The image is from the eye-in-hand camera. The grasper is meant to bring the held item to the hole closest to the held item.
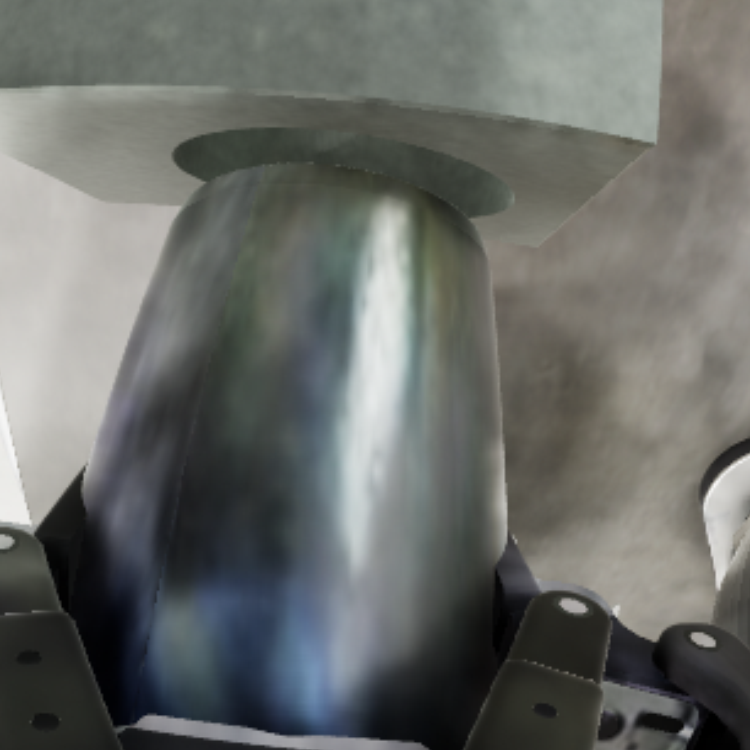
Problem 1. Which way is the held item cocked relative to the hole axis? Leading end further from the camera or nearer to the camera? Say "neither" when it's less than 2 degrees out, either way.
Further
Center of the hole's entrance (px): (342, 181)
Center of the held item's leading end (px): (331, 242)
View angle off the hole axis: 77 degrees
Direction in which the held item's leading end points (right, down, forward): [0.11, -0.98, 0.16]
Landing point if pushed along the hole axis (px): (342, 162)
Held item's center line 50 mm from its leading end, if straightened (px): (298, 496)
